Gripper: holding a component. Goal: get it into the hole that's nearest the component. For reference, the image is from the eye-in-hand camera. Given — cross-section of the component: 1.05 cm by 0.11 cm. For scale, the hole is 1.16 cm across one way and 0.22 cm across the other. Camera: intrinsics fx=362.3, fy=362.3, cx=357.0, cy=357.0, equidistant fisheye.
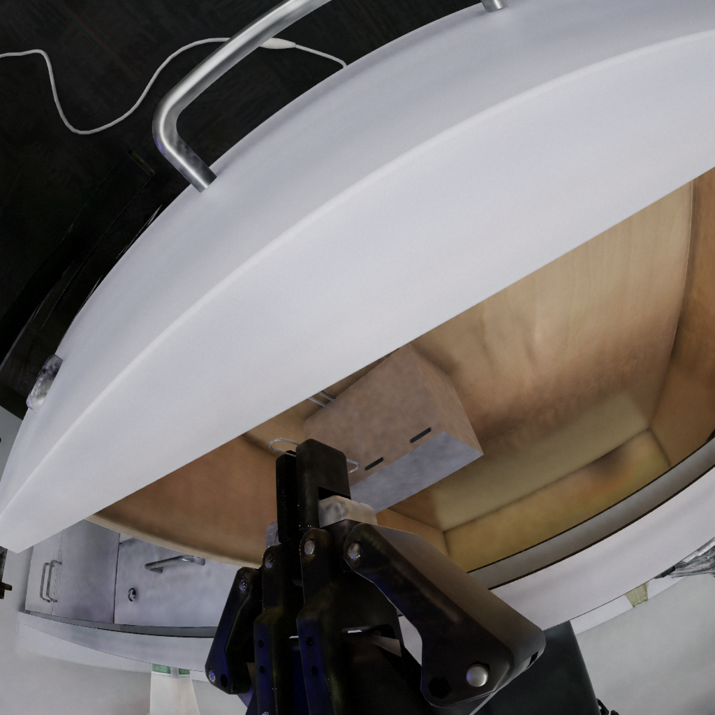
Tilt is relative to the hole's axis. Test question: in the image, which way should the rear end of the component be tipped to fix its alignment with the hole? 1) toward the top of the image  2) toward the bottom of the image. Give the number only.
1
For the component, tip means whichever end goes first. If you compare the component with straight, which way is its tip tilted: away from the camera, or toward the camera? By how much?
Away from the camera, 2 degrees
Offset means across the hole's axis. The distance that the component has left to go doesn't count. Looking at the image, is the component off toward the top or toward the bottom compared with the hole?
It's off toward the bottom of the image.
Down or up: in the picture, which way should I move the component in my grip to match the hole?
up
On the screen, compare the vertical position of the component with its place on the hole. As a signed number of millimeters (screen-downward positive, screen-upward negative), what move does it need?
-5.4 mm
